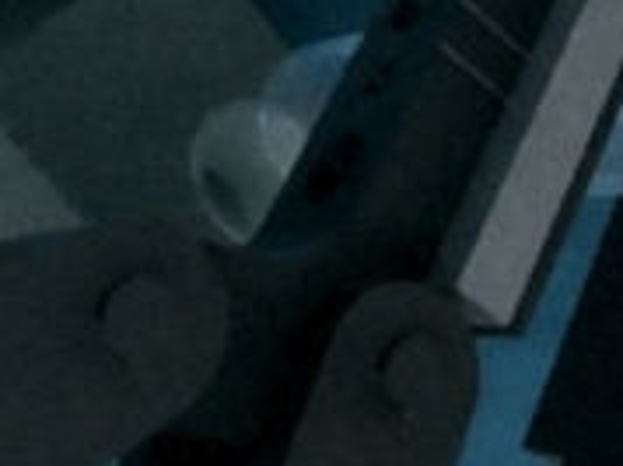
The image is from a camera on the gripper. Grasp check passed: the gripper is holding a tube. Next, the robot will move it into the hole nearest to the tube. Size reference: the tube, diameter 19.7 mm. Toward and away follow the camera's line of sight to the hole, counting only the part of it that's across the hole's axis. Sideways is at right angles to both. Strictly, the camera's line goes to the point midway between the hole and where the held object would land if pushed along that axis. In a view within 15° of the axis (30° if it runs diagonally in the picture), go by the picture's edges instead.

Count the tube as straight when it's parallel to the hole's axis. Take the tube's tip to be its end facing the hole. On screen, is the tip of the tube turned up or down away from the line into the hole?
up

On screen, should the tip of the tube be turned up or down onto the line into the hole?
down

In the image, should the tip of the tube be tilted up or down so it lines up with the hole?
down

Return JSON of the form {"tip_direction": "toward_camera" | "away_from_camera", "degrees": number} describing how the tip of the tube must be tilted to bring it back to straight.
{"tip_direction": "toward_camera", "degrees": 14}

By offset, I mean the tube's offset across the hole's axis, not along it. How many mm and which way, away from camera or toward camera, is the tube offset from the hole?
2.7 mm toward the camera.

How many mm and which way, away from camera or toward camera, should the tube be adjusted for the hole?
2.7 mm away from the camera.

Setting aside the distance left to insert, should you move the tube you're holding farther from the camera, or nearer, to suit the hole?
Farther
